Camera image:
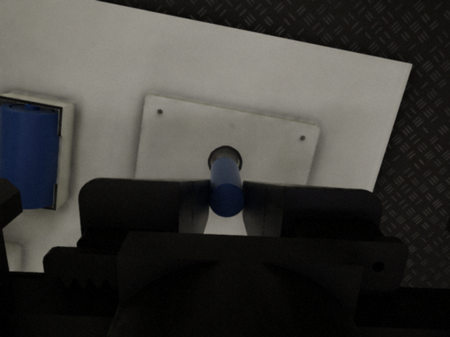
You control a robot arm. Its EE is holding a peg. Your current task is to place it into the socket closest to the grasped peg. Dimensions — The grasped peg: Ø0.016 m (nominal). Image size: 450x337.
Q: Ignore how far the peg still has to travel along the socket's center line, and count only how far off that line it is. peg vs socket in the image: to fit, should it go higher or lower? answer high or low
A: low

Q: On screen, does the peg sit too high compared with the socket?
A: Yes

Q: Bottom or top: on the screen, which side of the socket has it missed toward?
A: top
